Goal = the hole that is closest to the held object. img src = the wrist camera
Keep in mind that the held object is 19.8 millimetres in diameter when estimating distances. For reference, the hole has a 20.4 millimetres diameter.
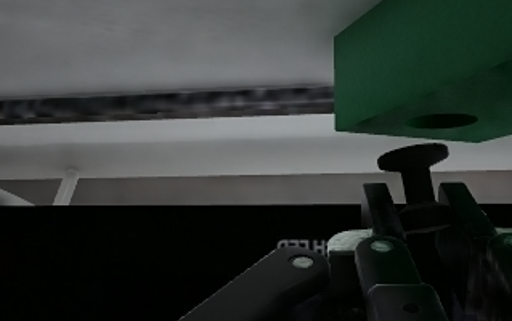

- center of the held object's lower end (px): (411, 152)
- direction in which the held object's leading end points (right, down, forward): [-0.14, -0.97, 0.17]
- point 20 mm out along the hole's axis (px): (442, 190)

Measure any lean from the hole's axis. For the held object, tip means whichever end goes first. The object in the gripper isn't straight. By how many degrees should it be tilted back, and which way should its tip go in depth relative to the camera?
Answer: 2°, tip toward the camera
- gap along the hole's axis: 9.3 mm
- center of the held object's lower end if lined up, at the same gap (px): (441, 153)
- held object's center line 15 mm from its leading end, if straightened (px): (412, 205)
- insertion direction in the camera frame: [0.00, -1.00, 0.10]

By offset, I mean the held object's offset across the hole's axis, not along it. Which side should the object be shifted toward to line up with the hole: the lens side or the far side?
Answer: the far side

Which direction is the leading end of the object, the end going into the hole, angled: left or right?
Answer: left

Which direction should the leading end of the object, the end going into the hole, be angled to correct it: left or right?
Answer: right
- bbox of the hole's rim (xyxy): [404, 113, 477, 129]
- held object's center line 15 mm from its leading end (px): (421, 204)
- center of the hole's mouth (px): (440, 121)
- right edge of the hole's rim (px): (478, 119)

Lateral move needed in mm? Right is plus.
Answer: 8.3 mm

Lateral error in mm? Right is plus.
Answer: -8.3 mm
